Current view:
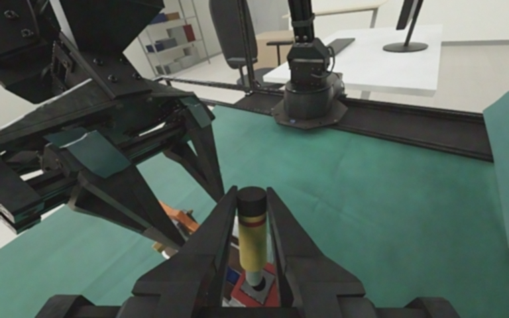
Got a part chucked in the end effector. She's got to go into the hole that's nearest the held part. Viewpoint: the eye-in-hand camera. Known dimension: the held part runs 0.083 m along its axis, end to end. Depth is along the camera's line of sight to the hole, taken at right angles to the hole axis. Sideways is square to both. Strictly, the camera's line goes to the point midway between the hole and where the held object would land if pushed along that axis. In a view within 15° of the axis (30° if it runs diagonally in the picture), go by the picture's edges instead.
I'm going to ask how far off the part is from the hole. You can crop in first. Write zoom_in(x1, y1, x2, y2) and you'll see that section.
zoom_in(190, 198, 310, 318)
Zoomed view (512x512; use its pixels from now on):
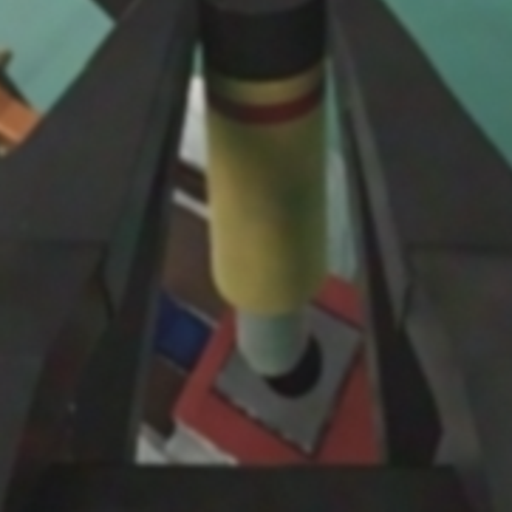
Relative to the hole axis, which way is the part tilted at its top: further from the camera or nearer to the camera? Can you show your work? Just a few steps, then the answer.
Bottom at (273, 347)
50 mm back along its center line: (266, 140)
If it were straight, that would be at (228, 242)
The difference has a component of 85.0 px further from the camera
At about 5.6 px/mm, that's 85.0 / 5.6 = 15.2 mm
Its top leans asin(15.2 / 50) = 18° that way, so its bottom points nearer to the camera
=> further
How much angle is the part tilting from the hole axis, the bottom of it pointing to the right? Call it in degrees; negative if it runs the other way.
-15
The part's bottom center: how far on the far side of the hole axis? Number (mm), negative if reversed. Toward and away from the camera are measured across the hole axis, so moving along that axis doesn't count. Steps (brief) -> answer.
Bottom at (273, 347), hole at (291, 361)
Gap along the axis ≈ 32.8 mm
Pushed straight in, it lands at (293, 396)
Its miss has a component of 32.0 px nearer to the camera
Scale that way ≈ 4.91 px/mm
Offset = 32.0 / 4.91 = 6.5 mm
=> -6.5
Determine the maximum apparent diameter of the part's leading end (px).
64 px
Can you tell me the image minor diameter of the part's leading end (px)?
58 px
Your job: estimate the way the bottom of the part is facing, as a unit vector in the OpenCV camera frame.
[0.02, 0.95, 0.31]
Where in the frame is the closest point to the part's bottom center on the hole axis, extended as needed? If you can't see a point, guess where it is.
(271, 309)
